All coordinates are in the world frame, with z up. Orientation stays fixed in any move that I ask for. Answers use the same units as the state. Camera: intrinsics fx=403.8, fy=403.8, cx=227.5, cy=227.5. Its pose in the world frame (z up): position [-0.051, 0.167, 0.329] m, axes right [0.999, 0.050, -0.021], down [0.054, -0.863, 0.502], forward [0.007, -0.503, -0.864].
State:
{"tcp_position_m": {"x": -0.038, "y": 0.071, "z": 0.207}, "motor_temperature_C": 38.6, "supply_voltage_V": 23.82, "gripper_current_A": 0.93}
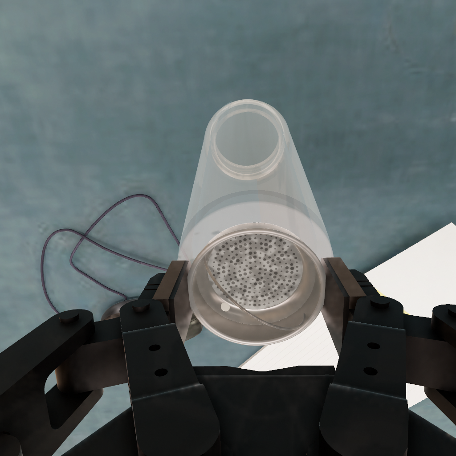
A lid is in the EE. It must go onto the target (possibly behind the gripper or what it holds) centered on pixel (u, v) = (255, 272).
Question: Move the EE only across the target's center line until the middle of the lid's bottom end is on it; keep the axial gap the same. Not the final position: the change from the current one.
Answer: {"x": 0.001, "y": -0.006, "z": 0.000}
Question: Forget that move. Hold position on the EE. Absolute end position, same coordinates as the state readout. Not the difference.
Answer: {"x": -0.038, "y": 0.071, "z": 0.207}
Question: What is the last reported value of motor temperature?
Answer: 38.6 C
